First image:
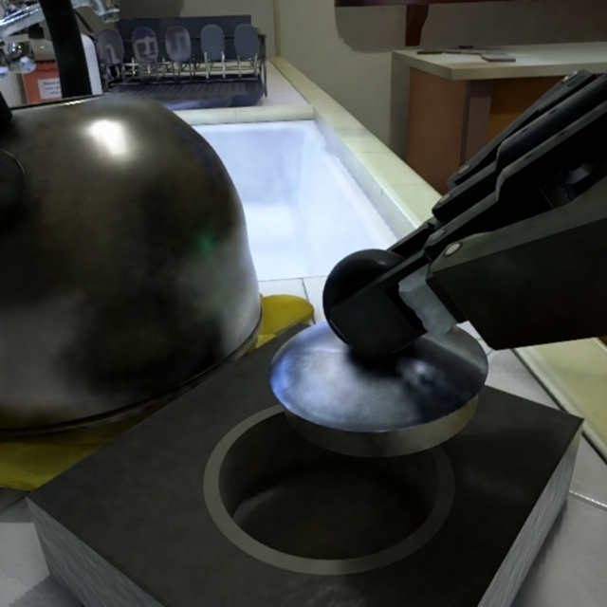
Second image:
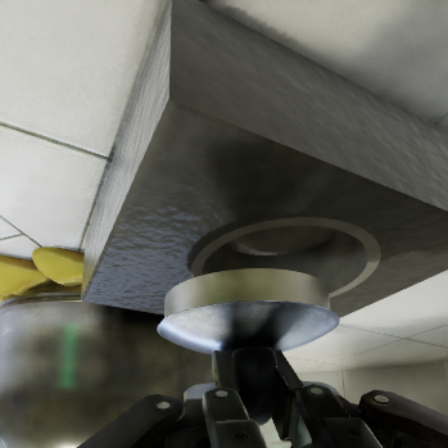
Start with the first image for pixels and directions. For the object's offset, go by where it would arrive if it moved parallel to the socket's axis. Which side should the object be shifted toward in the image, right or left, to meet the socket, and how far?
Left, 17.4 mm
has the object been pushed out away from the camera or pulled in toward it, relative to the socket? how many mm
pushed out away from the camera, 17.3 mm
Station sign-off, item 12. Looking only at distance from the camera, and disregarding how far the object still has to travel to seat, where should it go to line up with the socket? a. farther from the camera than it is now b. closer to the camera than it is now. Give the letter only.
b
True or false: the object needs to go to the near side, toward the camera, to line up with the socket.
True
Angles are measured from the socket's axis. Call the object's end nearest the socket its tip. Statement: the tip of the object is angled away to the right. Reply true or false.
true
